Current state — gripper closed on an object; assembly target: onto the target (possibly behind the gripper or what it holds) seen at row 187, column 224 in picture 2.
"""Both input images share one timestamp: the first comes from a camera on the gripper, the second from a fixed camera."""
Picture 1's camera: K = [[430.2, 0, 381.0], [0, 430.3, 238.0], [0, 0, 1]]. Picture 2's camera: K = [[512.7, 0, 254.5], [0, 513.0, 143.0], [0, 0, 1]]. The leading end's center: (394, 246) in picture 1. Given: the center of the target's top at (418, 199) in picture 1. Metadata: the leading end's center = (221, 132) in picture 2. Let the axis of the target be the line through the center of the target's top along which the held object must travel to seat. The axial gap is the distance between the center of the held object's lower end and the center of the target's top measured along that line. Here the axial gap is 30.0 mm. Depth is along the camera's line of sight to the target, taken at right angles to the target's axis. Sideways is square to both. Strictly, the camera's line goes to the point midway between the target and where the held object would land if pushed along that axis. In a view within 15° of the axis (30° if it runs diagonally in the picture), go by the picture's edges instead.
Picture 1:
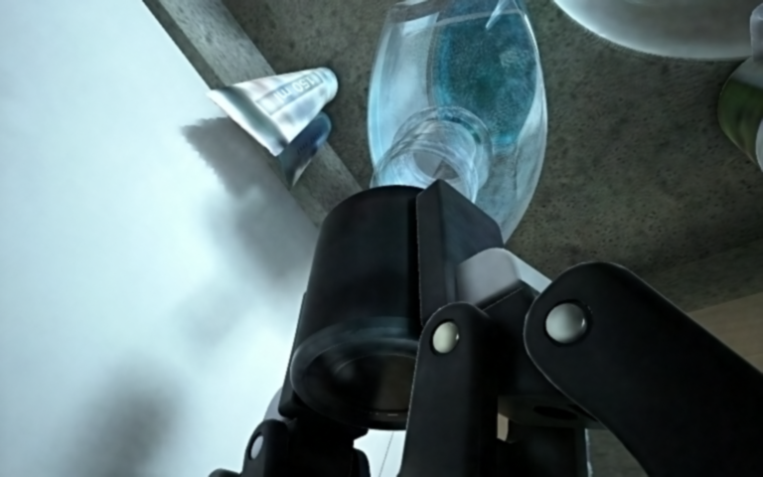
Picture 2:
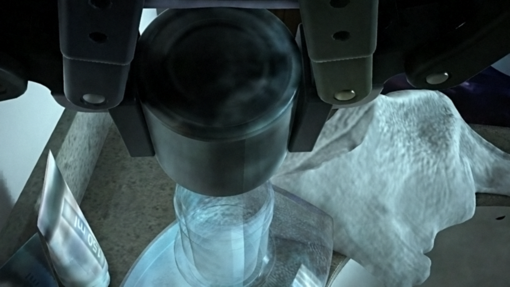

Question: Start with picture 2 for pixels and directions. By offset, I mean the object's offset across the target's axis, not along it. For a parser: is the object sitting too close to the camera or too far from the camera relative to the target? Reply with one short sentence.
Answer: It is too close to the camera.
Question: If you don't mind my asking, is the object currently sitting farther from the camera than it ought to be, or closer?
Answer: closer
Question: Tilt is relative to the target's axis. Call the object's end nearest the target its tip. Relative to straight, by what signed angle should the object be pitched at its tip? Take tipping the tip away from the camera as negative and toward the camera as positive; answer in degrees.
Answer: +18°
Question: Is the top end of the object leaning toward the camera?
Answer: Yes
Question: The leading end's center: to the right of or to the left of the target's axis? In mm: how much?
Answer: Left, 0.5 mm
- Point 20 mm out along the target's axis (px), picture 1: (403, 226)
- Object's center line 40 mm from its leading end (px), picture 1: (387, 379)
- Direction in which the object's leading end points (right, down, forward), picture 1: [0.06, -0.67, 0.74]
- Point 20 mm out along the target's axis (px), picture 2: (223, 151)
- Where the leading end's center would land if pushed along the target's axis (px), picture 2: (222, 189)
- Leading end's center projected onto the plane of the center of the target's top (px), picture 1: (418, 201)
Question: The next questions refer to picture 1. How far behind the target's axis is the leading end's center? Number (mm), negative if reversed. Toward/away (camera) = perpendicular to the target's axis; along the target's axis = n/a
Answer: 0.8
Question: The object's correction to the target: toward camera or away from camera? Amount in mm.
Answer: Toward camera, 0.8 mm.
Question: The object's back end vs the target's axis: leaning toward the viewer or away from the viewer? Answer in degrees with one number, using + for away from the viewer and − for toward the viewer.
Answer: 7
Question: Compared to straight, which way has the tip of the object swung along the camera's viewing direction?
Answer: Toward the camera
